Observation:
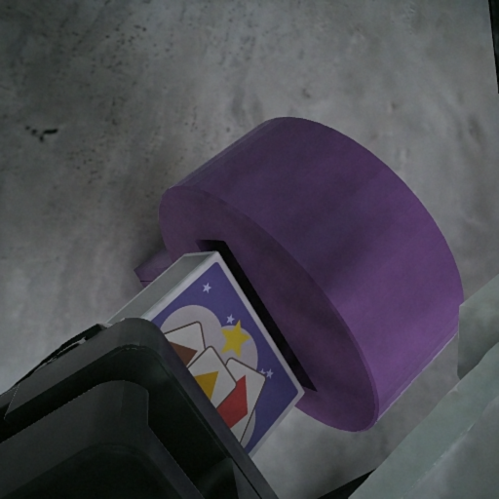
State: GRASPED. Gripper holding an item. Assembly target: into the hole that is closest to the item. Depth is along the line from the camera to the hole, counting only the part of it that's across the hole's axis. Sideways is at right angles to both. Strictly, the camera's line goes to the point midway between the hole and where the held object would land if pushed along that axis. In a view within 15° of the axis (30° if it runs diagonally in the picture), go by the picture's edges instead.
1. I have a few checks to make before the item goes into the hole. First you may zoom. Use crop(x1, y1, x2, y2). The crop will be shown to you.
crop(130, 170, 410, 450)
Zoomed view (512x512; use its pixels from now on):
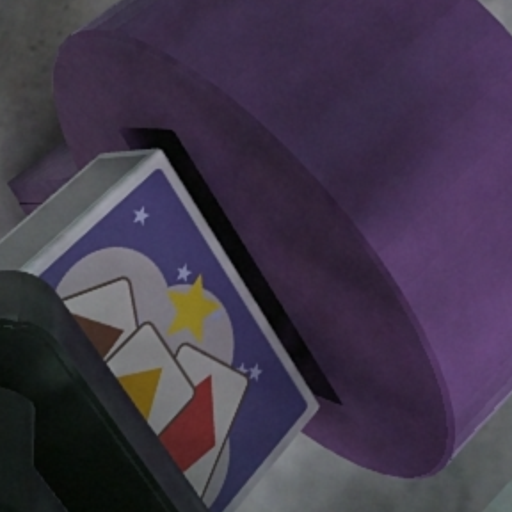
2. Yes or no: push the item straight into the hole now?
No. Tilt the item's back end 4° toward the top of the picture and 8° to the far side, pivoting on its leading end. Then guide it straight in.
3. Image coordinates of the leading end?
(214, 279)
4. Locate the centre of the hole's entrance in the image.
(229, 266)
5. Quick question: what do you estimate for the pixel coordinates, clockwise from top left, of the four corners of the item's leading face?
(102, 150), (163, 145), (323, 405), (256, 392)
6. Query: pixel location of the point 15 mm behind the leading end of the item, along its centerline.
(156, 338)
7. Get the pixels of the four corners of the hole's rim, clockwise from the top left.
(116, 126), (173, 129), (343, 406), (276, 379)
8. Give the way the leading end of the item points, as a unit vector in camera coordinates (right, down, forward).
[0.63, -0.58, 0.52]
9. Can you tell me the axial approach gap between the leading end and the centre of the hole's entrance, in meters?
0.004
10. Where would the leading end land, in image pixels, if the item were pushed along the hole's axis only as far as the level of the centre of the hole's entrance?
(229, 265)
